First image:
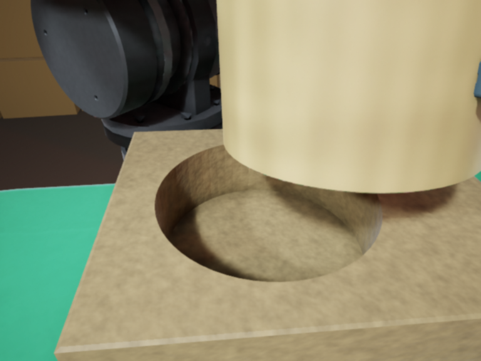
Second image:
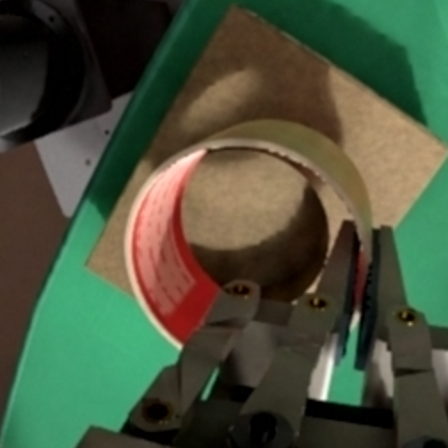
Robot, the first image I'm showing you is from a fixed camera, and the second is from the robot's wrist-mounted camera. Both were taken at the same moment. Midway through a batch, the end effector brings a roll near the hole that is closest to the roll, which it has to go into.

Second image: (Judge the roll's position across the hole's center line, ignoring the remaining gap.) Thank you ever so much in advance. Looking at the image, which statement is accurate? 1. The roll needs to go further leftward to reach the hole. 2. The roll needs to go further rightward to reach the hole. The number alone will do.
1

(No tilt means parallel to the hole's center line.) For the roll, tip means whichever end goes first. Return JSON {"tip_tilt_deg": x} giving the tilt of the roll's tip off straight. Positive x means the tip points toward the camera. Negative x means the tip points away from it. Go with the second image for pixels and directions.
{"tip_tilt_deg": -2}

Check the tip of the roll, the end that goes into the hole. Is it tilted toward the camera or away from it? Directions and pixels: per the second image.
Away from it

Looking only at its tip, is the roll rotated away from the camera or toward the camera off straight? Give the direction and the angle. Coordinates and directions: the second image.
Away from the camera, 2°

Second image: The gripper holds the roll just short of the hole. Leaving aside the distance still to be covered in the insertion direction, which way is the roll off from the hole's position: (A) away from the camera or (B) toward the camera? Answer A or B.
B

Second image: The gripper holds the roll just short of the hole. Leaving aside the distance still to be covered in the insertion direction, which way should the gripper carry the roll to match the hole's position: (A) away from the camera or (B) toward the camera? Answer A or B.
A

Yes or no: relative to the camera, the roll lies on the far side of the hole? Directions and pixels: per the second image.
No

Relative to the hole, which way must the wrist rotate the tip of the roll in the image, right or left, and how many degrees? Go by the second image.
Left, 9 degrees
